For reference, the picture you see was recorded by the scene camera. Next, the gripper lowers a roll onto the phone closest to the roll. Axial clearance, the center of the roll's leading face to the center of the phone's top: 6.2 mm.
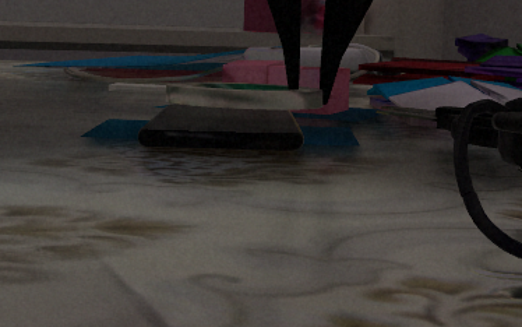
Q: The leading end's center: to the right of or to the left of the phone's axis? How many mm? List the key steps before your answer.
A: Leading end at x=244, y=103, phone at x=224, y=116
Gap along the axis ≈ 6.2 mm
Pushed straight on, it lands at x=243, y=113
Its miss has a component of 19.4 px to the right
Scale that way ≈ 1.72 px/mm
Offset = 19.4 / 1.72 = 11.3 mm
Final answer: Right, 11.3 mm
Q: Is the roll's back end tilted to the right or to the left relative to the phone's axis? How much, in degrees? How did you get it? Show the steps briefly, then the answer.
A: Leading end at x=244, y=103
10 mm back along its center line: x=244, y=86
If it were straight, that would be at x=244, y=86
The difference has a component of 0.1 px to the right
At about 1.69 px/mm, that's 0.1 / 1.69 = 0.1 mm
Its back end leans asin(0.1 / 10) = 1° that way, so its leading end points to the left
Final answer: Right, 1°
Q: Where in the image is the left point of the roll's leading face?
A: x=165, y=100
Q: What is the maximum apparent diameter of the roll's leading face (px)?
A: 157 px
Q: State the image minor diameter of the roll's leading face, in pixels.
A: 10 px
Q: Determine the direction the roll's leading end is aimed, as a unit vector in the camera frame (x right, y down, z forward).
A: [-0.04, 1.00, 0.08]
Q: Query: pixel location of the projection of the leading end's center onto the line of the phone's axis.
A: x=224, y=105
